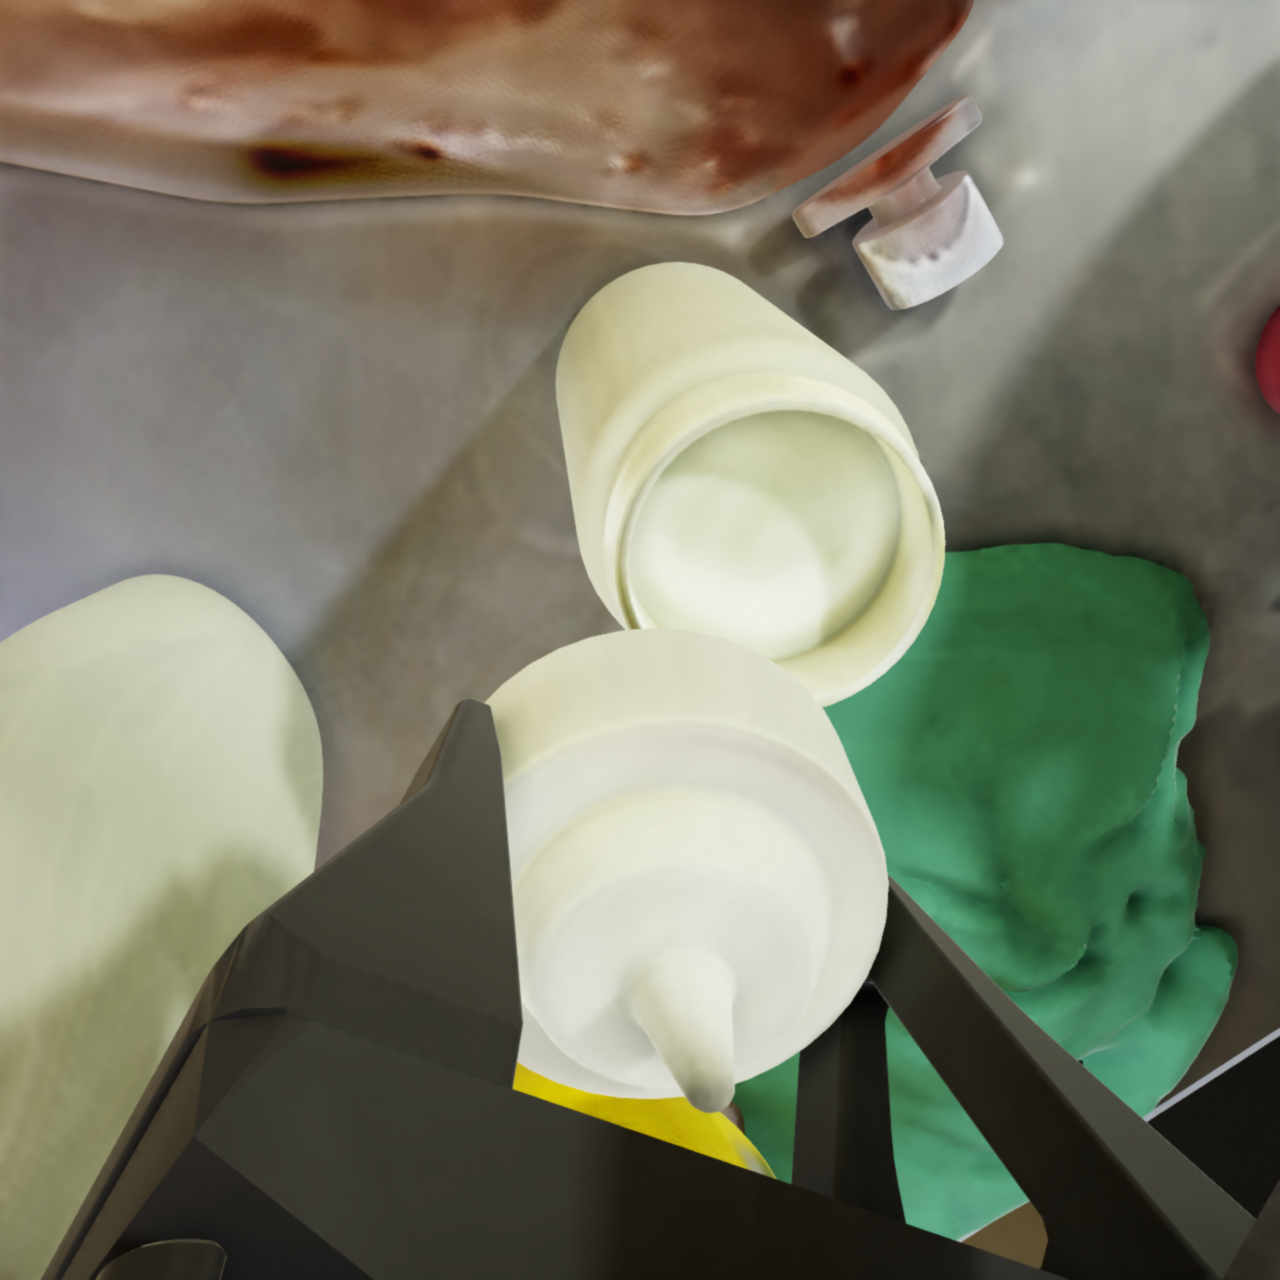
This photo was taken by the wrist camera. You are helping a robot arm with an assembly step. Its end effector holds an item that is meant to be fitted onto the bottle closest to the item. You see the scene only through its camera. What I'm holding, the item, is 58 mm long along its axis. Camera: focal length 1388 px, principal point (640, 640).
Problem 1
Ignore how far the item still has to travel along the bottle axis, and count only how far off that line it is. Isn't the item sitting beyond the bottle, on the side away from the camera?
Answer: Yes

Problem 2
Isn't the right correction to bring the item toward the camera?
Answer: Yes

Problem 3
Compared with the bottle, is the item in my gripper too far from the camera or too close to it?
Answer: It's too far from the camera.

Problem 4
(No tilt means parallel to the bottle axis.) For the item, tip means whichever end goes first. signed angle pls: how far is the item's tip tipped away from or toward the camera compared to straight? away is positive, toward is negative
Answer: -3°

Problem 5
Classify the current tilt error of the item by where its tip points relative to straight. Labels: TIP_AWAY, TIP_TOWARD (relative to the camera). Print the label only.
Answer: TIP_TOWARD

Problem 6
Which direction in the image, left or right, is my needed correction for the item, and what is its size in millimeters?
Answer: Right, 29.6 mm

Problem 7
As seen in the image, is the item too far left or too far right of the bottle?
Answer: Too far left
